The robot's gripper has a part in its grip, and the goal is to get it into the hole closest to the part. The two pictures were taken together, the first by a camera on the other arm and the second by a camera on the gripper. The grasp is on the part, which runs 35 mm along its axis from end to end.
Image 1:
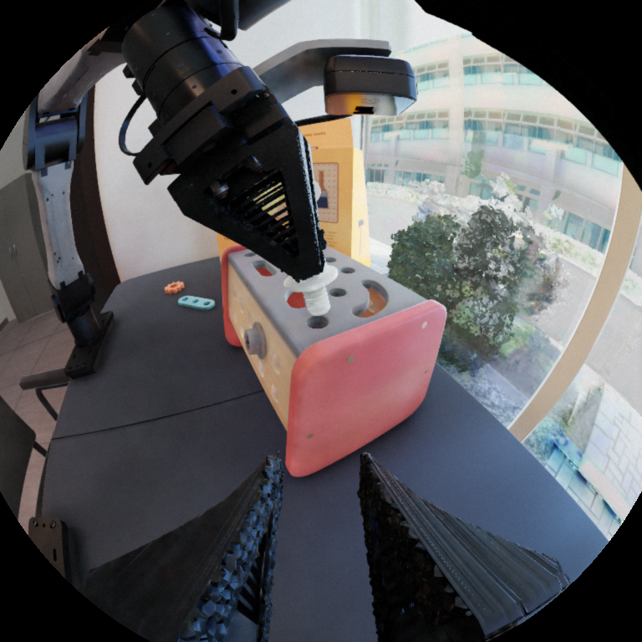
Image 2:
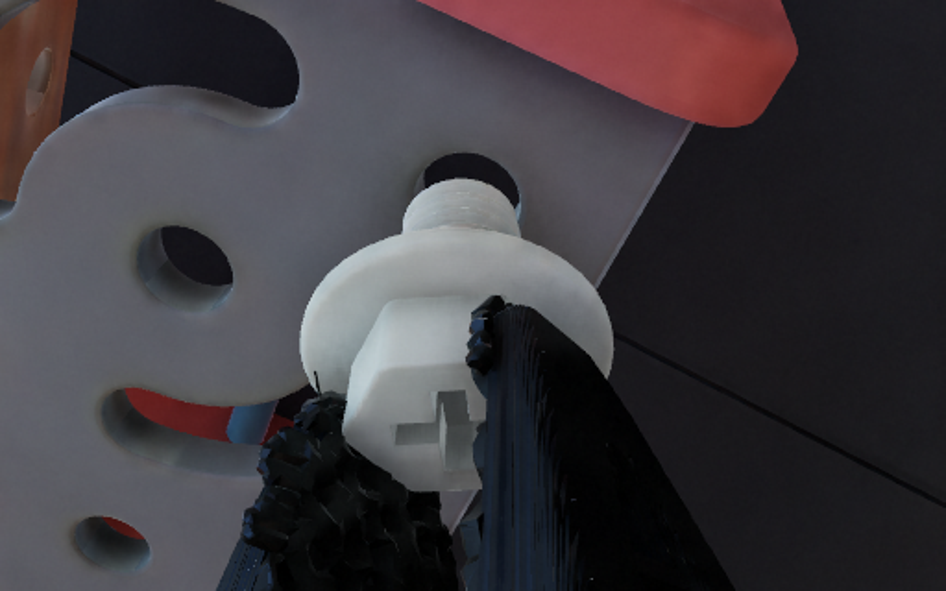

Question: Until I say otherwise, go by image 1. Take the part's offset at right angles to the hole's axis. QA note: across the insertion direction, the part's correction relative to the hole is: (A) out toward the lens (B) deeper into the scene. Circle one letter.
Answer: B
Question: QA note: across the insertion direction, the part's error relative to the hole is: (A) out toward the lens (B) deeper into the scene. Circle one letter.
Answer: A
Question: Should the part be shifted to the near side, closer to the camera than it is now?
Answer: No
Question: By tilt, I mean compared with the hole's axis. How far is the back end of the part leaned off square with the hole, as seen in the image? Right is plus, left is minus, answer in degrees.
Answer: -14°
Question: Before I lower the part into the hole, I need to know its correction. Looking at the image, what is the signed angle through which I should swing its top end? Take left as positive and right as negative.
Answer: -14°
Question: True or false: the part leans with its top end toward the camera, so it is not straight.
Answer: False
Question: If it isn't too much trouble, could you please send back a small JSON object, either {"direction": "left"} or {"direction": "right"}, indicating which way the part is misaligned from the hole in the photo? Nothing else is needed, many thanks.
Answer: {"direction": "right"}
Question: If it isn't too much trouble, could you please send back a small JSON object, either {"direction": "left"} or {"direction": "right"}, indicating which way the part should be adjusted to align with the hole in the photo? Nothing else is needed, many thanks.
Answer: {"direction": "left"}
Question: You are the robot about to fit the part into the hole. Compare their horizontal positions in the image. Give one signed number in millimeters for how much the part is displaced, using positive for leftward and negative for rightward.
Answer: -2.0 mm
